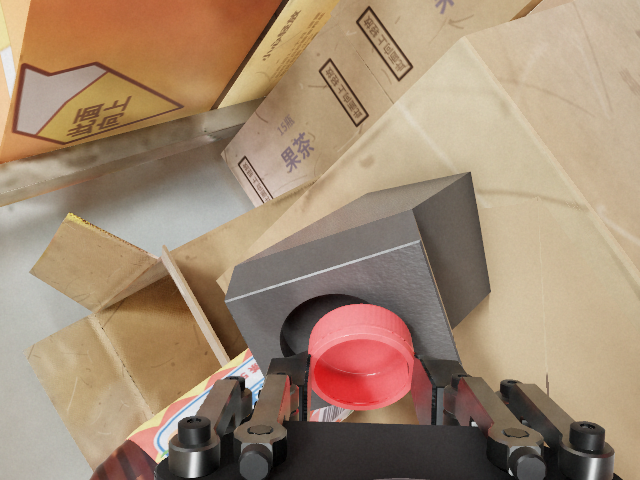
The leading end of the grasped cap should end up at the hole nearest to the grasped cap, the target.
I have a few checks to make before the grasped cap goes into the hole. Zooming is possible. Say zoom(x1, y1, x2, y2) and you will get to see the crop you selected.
zoom(250, 220, 510, 480)
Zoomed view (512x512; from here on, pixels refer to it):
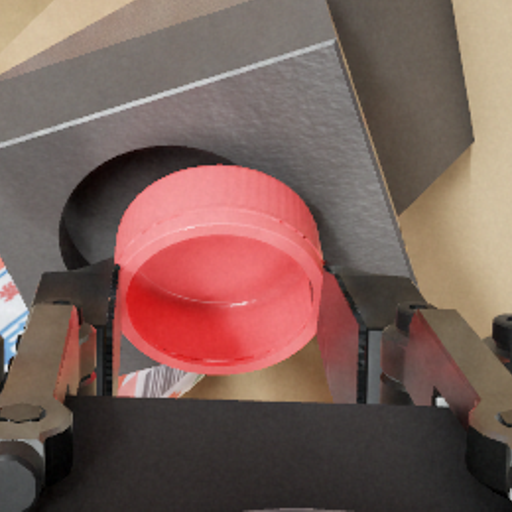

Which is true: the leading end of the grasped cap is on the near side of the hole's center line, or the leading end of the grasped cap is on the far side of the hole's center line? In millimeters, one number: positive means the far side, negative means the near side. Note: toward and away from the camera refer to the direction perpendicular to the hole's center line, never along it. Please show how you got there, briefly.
Leading end at (216, 235), hole at (168, 239)
Gap along the axis ≈ 3.7 mm
Pushed straight in, it lands at (215, 224)
Its miss has a component of 13.0 px to the near side
Scale that way ≈ 4.09 px/mm
Offset = 13.0 / 4.09 = 3.2 mm
Final answer: -3.2

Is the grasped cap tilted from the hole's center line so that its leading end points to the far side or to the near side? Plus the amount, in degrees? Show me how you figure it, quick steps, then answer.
If it were straight, the grasped cap would be seen about 37° from end-on
It's seen about 44° from end-on
Its back end leans 44 - 37 = 7° to the far side, so its leading end points to the near side
Final answer: Near side, 7 degrees

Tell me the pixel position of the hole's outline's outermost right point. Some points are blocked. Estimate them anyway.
(279, 235)

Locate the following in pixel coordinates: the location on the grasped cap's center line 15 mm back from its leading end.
(219, 292)

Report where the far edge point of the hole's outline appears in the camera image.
(172, 325)

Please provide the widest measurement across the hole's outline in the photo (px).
220 px

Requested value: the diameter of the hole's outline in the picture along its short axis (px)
179 px

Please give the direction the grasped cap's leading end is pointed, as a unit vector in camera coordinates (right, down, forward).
[0.02, -0.56, 0.83]

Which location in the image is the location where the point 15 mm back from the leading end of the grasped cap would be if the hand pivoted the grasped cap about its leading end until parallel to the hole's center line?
(220, 284)

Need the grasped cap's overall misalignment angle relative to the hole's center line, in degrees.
7 degrees
